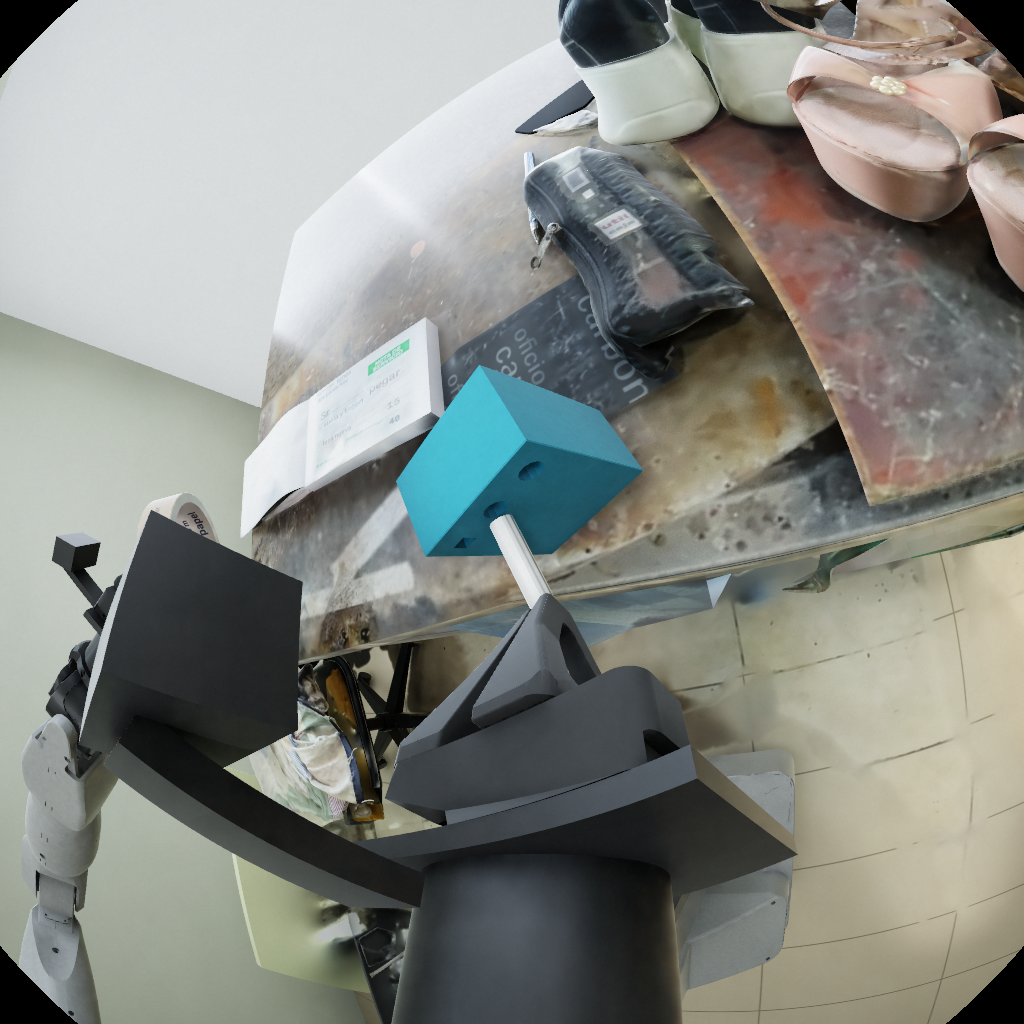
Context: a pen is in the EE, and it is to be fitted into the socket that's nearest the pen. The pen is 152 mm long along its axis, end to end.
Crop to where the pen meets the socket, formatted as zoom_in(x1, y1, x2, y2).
zoom_in(460, 480, 570, 590)
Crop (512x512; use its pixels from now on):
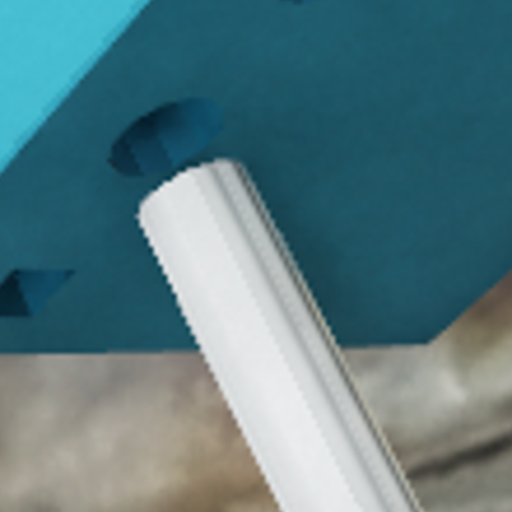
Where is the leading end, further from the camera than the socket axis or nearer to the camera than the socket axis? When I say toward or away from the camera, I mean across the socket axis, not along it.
further
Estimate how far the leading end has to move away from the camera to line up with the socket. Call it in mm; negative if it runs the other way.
-2
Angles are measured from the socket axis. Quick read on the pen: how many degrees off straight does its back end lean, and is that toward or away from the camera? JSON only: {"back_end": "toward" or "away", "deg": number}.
{"back_end": "away", "deg": 5}
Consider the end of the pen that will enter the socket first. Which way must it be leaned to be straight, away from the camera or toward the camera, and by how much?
Away from the camera, 5°
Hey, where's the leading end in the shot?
(192, 193)
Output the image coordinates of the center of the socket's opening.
(167, 137)
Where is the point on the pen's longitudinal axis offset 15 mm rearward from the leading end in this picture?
(267, 343)
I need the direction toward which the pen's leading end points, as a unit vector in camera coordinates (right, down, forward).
[-0.43, -0.82, 0.38]
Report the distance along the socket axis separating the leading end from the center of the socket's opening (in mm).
5
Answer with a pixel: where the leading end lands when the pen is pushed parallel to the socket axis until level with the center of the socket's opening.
(169, 148)
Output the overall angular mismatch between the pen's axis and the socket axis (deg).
5
